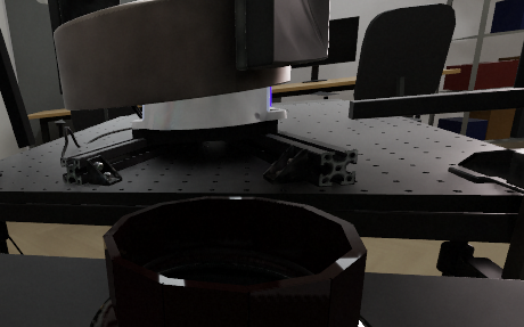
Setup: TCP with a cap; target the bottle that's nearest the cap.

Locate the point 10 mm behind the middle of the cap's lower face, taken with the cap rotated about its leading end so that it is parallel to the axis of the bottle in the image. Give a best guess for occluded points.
(168, 53)
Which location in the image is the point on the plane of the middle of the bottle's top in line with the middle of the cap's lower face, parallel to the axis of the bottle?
(175, 193)
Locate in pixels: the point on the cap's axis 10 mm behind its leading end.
(167, 53)
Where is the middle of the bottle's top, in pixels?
(220, 229)
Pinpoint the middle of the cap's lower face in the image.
(170, 95)
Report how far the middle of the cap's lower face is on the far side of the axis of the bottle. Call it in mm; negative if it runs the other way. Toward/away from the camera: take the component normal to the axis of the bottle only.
27.5
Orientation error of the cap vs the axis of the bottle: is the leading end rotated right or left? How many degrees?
1 degree right
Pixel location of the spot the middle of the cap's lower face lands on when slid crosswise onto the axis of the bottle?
(219, 95)
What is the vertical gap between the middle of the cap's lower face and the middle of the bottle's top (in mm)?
26.3
